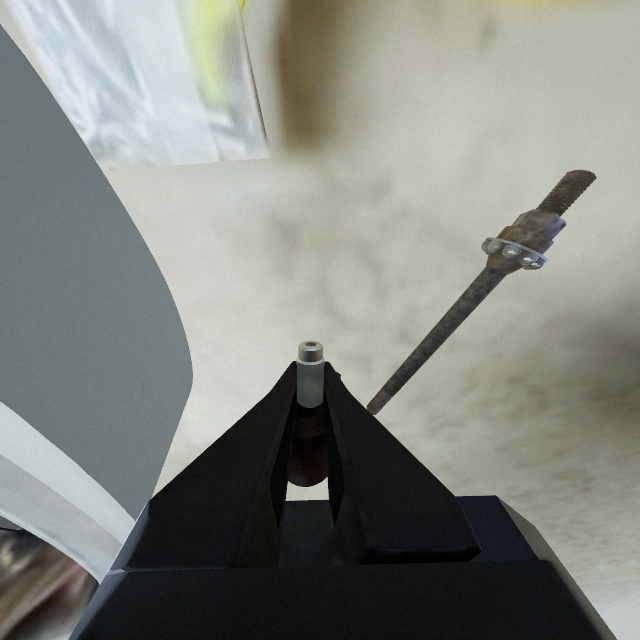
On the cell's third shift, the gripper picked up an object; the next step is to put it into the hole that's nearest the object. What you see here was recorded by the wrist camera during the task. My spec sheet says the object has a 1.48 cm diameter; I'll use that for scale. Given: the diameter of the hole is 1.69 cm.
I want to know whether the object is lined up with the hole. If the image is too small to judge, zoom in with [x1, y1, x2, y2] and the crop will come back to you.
[260, 330, 380, 450]
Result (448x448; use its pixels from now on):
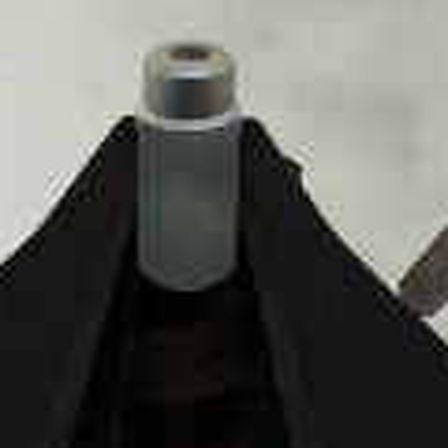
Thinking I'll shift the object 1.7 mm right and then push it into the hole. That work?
No. That move goes the wrong way. Tilt the object's tail end 13° to the near side, pivoting on its leading end. Shift the object 1.7 mm left. Then guide it straight in.
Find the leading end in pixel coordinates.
[187, 266]
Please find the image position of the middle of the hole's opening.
[175, 276]
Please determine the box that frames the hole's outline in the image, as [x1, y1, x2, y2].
[119, 232, 230, 325]
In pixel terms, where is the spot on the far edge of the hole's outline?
[176, 232]
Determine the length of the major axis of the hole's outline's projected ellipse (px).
111 px
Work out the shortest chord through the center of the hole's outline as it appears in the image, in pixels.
93 px
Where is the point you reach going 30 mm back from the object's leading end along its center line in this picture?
[188, 80]
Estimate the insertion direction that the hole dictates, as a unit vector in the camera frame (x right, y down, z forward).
[-0.03, 0.90, 0.44]
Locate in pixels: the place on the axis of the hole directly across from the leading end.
[175, 264]
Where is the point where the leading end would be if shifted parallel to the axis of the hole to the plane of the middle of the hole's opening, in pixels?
[186, 278]
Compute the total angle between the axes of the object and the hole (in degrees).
13°
